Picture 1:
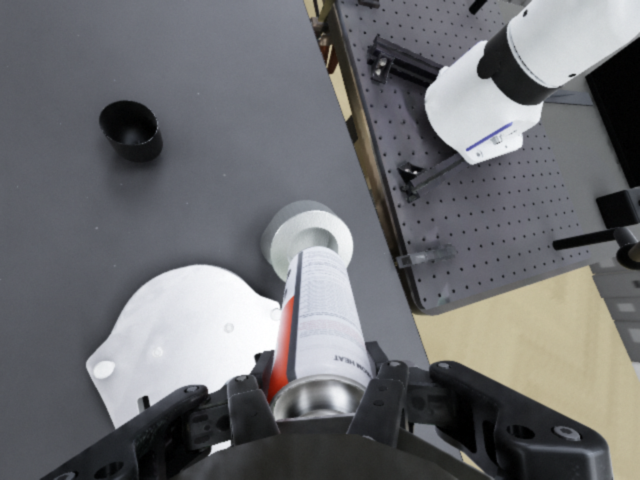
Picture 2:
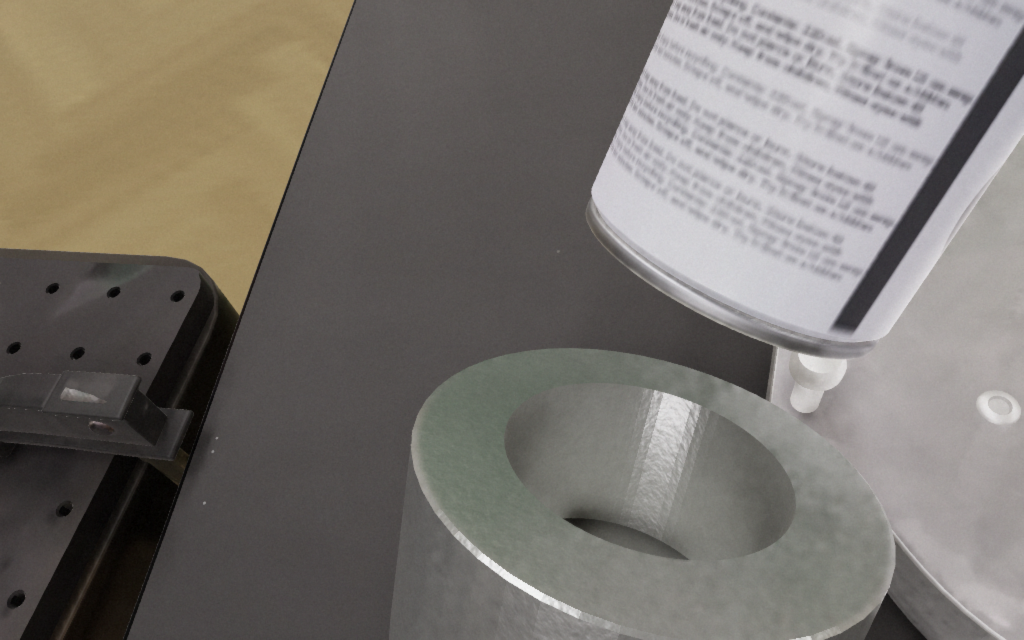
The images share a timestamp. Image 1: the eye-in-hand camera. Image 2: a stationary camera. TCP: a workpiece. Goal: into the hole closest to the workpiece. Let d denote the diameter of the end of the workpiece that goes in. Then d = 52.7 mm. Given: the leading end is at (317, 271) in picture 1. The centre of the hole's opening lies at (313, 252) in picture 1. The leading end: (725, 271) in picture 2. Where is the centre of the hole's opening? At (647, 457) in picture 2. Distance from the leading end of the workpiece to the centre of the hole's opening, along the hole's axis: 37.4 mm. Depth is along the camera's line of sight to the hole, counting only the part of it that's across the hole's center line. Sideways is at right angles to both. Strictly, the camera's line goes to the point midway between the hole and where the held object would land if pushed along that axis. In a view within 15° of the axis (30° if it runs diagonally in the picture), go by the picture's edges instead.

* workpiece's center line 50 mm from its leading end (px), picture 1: (318, 303)
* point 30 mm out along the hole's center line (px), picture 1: (320, 264)
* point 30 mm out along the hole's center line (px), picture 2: (687, 311)
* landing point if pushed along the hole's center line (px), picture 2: (672, 454)
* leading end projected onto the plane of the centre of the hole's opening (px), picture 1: (308, 255)
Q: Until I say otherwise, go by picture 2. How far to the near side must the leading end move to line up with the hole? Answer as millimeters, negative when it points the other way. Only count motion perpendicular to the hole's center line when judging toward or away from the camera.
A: 3.6
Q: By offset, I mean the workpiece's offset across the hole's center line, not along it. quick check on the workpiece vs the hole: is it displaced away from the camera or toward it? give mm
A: away from the camera, 3.6 mm
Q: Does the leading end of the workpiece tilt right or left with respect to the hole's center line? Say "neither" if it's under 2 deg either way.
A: left
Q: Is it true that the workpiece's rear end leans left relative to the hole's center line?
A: no
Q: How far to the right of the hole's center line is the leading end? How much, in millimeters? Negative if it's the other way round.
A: 4.2
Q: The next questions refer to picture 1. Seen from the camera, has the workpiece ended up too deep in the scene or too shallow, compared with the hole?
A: Too deep
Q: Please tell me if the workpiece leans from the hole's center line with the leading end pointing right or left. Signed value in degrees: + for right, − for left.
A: 11
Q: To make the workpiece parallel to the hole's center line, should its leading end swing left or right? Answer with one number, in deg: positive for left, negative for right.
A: 11
